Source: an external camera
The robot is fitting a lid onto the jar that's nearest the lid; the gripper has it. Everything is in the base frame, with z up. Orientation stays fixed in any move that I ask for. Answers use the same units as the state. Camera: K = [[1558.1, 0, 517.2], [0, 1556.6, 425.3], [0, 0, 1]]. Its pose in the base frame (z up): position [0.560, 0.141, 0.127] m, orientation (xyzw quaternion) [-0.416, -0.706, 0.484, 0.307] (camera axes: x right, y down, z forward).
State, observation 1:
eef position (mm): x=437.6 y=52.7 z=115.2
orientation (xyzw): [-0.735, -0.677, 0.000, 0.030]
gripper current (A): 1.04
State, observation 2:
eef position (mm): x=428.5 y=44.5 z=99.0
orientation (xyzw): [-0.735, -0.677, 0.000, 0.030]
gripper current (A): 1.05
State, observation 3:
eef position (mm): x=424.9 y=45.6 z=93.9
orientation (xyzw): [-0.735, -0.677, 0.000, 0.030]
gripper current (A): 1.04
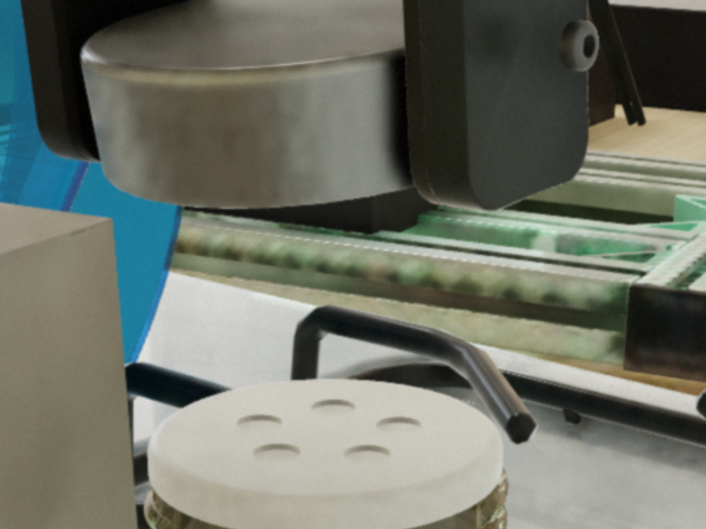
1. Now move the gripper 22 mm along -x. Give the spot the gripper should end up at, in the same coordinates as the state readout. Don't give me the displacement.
x=402.9 y=45.6 z=93.9
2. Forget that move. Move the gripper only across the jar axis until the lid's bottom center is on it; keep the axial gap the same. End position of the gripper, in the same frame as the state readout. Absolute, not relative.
x=426.3 y=47.6 z=93.9
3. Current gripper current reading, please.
1.04 A
